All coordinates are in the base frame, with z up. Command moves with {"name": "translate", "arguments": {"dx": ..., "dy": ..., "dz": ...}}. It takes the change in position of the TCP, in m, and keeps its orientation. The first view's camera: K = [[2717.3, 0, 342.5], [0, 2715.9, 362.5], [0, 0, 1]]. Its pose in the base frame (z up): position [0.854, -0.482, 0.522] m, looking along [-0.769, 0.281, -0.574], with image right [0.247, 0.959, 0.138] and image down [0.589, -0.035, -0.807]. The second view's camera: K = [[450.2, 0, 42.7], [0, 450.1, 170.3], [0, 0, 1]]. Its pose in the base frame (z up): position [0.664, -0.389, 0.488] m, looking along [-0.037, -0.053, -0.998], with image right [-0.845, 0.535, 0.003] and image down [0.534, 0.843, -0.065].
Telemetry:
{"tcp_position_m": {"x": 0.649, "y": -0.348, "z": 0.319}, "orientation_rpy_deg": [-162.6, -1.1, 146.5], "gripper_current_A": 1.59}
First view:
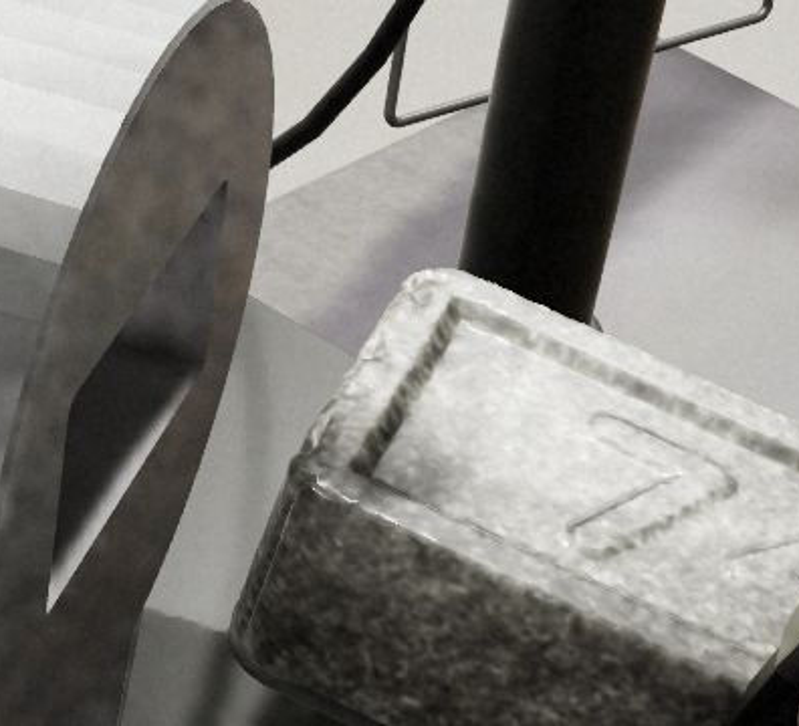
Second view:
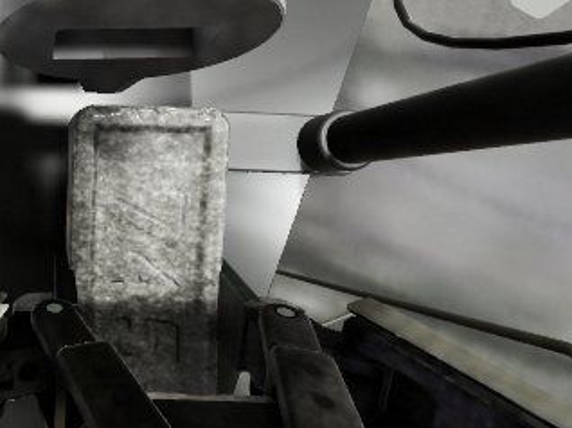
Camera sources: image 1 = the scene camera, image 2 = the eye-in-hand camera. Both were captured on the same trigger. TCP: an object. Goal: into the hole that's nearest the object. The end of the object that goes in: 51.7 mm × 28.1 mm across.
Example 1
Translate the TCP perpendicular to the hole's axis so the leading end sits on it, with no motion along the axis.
{"name": "translate", "arguments": {"dx": 0.004, "dy": -0.003, "dz": 0.005}}
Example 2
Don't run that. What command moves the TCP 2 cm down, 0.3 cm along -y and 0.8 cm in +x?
{"name": "translate", "arguments": {"dx": 0.008, "dy": -0.003, "dz": -0.020}}
